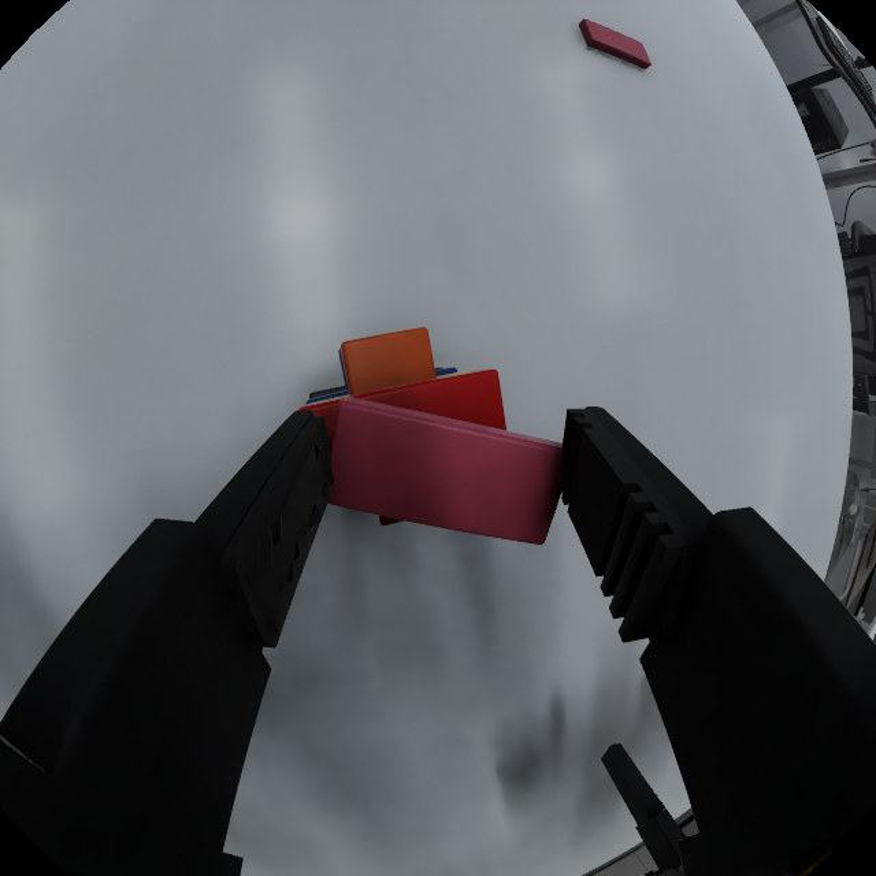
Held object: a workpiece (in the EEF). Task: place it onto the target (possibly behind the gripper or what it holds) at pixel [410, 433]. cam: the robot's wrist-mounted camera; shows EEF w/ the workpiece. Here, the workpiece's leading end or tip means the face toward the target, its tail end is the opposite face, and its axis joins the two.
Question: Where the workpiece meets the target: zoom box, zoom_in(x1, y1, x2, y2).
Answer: zoom_in(190, 190, 600, 600)
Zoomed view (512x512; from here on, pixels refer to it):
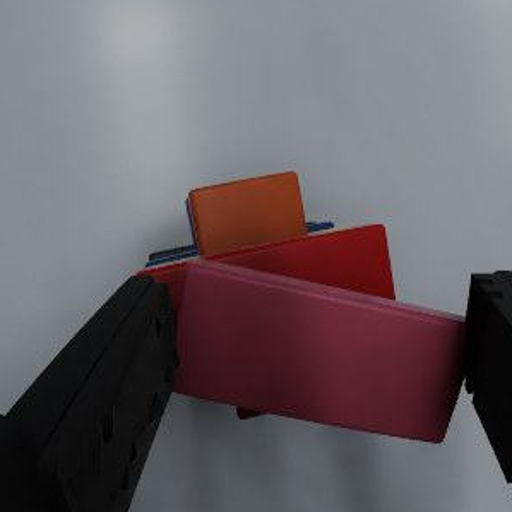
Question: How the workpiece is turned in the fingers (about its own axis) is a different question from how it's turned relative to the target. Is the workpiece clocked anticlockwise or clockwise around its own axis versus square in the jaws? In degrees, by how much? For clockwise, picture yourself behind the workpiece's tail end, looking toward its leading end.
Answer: 13° clockwise
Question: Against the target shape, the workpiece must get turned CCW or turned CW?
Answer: CCW
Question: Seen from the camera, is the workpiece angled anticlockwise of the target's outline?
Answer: No
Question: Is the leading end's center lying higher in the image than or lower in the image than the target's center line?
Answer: lower
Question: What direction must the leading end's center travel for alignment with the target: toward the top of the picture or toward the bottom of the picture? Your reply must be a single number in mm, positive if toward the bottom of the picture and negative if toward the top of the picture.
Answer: -6
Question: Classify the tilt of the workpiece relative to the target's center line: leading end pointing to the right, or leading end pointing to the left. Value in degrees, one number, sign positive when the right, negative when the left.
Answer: 15
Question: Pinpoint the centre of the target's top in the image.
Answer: (275, 304)
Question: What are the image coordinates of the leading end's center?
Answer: (320, 347)
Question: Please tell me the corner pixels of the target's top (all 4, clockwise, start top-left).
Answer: (131, 272), (387, 221), (403, 332), (160, 392)
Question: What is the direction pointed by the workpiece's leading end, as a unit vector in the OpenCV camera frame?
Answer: [-0.01, -0.23, 0.97]
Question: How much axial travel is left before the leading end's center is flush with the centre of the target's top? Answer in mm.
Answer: Unclear from nearly end-on: probably 0 to 9 mm. A look from the side would help.
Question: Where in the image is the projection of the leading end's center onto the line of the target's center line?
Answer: (285, 312)
